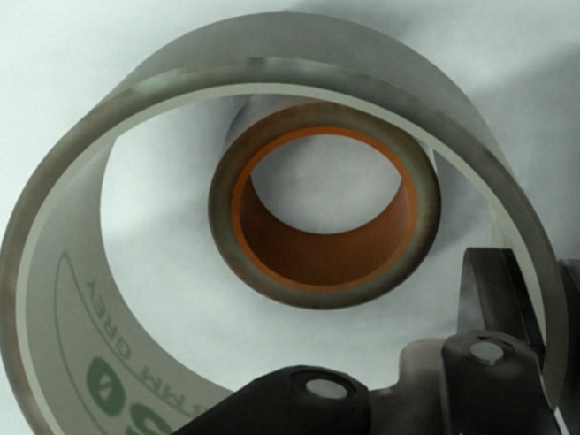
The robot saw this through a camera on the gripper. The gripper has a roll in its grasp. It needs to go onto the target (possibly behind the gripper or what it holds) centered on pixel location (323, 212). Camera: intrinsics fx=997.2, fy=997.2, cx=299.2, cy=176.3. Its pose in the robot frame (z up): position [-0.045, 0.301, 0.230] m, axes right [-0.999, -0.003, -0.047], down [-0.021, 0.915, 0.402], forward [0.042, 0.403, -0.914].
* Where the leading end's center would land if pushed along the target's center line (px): (296,210)
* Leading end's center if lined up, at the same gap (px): (322,233)
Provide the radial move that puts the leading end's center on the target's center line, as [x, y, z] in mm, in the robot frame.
[-5.4, 0.2, 0.0]
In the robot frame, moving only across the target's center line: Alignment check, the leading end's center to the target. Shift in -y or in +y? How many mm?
+y, 0.2 mm
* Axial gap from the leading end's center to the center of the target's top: 9.5 mm
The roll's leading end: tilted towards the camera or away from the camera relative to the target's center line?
Away
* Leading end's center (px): (294,231)
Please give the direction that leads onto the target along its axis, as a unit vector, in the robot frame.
[0.00, 0.00, -1.00]
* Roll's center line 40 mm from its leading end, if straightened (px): (281,344)
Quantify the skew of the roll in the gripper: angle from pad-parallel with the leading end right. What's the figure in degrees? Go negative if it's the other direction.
-1
